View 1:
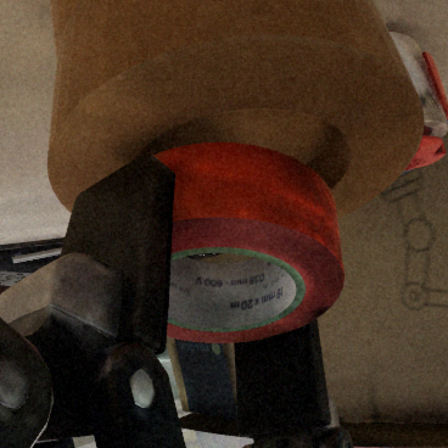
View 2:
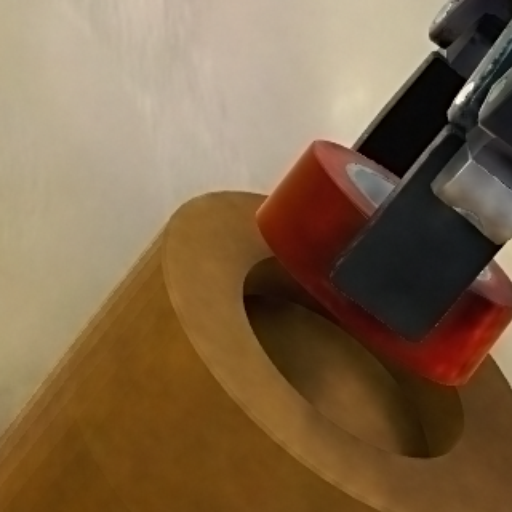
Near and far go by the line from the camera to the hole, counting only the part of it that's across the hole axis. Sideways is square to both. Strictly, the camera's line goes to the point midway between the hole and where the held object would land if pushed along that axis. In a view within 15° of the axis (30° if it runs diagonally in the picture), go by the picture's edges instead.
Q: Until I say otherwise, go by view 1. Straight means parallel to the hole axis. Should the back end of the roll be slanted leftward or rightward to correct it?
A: It should be slanted rightward.

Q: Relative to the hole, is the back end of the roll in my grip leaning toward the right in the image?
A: No

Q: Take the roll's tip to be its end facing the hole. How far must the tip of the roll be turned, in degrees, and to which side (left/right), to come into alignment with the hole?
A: 5 degrees, left

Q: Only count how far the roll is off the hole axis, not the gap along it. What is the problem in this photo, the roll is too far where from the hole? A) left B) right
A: A

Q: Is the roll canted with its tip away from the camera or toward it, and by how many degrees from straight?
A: Tip away from the camera, 14°

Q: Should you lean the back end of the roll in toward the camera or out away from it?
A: away

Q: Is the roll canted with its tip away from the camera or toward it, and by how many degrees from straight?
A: Tip away from the camera, 14°

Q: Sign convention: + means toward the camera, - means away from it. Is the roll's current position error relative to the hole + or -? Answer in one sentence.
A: The error is -.

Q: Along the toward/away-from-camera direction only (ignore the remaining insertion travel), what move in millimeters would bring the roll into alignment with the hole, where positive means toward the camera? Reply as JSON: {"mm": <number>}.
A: {"mm": 1.9}
